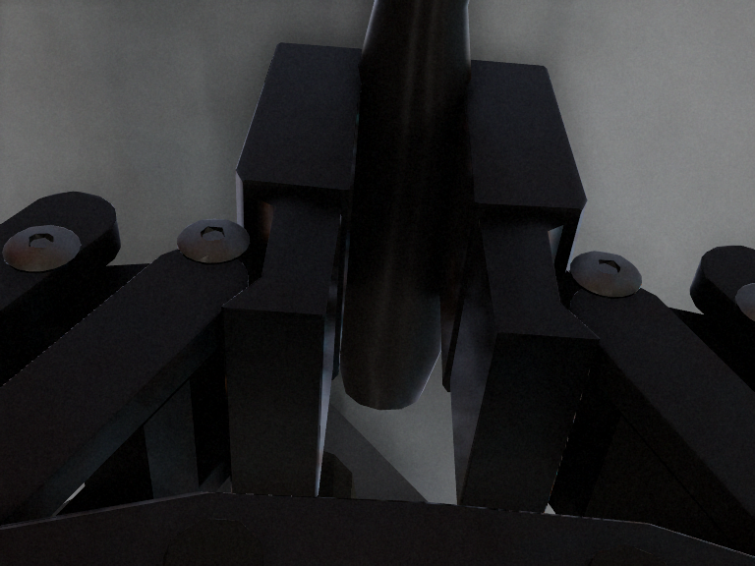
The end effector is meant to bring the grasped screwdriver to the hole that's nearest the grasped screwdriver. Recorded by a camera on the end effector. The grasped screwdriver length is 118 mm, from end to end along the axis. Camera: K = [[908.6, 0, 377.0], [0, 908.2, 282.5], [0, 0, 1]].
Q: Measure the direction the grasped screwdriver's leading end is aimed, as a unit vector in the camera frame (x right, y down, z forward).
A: [-0.08, 0.86, 0.51]
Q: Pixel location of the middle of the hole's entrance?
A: [299, 491]
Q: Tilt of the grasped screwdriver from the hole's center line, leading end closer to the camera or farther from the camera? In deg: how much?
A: 11° closer
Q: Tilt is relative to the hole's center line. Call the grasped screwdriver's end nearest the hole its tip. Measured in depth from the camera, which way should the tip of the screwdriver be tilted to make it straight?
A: Away from the camera
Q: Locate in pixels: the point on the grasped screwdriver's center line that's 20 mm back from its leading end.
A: [400, 210]
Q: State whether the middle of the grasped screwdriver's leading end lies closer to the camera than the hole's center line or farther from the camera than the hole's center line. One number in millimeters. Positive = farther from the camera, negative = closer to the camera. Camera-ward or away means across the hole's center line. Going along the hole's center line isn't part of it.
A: -1
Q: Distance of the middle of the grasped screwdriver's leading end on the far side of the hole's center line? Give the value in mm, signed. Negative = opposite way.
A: -1
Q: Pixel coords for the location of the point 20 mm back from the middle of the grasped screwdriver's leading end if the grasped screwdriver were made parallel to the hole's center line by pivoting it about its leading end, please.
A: [396, 234]
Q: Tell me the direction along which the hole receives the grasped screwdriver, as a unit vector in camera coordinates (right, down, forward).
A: [-0.06, 0.75, 0.66]
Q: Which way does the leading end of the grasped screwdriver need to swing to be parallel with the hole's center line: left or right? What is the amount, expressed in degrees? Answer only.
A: 1° right
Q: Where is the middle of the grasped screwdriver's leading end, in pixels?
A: [382, 393]
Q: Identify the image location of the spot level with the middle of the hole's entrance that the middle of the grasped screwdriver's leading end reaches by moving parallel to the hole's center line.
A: [372, 500]
